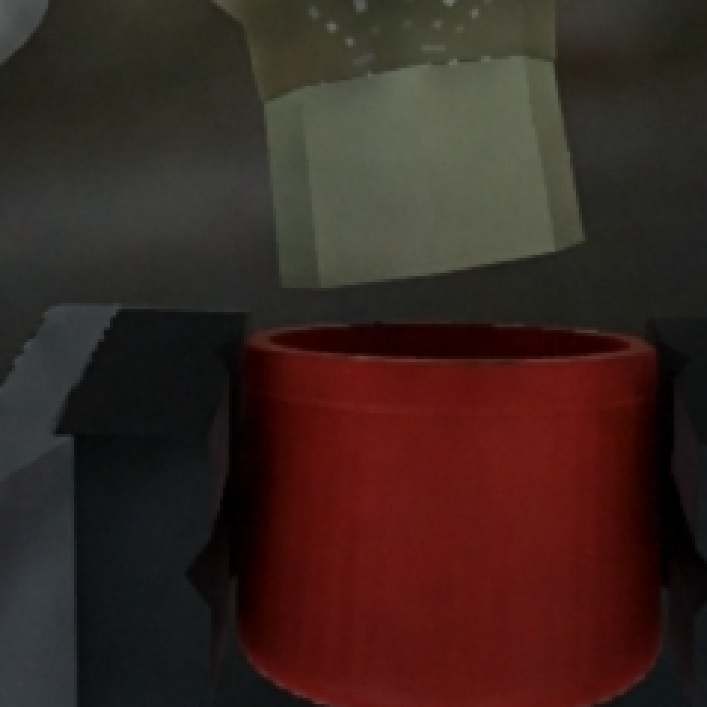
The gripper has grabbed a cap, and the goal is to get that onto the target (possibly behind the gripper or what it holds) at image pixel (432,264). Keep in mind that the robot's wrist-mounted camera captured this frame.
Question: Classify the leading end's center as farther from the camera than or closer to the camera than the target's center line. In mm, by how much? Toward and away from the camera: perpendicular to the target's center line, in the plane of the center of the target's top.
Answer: Unclear from this view: probably between 14.0 mm closer and 5.0 mm farther. I'd look again from closer, or from another side.
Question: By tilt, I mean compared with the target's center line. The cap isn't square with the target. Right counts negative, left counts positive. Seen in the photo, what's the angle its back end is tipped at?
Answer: 9°
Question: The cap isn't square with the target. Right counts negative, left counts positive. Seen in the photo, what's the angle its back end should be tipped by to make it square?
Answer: -9°
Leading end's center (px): (448, 339)
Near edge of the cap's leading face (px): (453, 363)
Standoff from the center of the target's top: 4.8 mm
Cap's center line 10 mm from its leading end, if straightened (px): (469, 492)
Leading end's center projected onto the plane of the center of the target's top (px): (439, 270)
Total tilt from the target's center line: 9°
